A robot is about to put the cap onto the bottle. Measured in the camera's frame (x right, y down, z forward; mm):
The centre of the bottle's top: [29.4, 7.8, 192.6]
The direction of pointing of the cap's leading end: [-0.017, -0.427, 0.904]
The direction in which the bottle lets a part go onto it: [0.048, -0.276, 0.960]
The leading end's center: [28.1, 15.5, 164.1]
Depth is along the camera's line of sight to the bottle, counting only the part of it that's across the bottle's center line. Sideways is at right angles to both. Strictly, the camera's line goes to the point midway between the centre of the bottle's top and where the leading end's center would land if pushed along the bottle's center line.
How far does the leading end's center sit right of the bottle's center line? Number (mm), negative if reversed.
0

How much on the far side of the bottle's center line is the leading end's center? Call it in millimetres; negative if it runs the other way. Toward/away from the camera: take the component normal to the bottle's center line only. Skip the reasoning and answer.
0

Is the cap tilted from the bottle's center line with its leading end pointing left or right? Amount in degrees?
1 degree left

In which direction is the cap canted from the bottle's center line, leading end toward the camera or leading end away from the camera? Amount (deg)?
10 degrees toward
